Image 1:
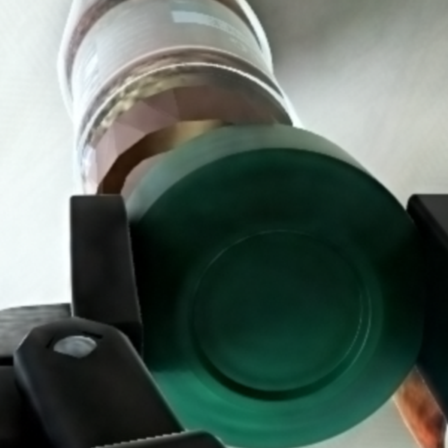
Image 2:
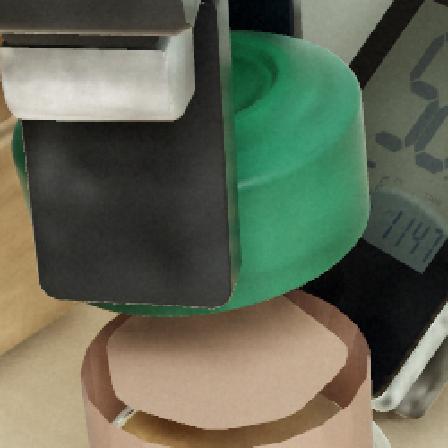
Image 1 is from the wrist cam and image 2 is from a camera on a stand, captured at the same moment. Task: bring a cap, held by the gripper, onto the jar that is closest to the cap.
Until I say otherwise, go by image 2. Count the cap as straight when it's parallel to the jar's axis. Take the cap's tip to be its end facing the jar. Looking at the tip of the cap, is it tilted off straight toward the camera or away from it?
Toward

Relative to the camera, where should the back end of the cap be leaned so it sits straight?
Toward the camera

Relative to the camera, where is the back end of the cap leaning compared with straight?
Away from the camera

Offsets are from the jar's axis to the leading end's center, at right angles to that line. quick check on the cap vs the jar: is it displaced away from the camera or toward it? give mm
away from the camera, 6 mm

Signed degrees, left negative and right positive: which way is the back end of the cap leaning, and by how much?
-5°

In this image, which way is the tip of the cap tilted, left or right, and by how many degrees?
Right, 5 degrees

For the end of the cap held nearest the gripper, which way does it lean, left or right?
left

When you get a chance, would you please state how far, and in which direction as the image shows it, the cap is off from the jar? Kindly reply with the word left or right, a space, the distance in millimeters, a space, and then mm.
left 1 mm

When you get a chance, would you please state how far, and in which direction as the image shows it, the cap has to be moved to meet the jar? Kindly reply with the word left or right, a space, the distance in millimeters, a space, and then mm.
right 1 mm

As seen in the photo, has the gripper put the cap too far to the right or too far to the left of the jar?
It has put it too far to the left.
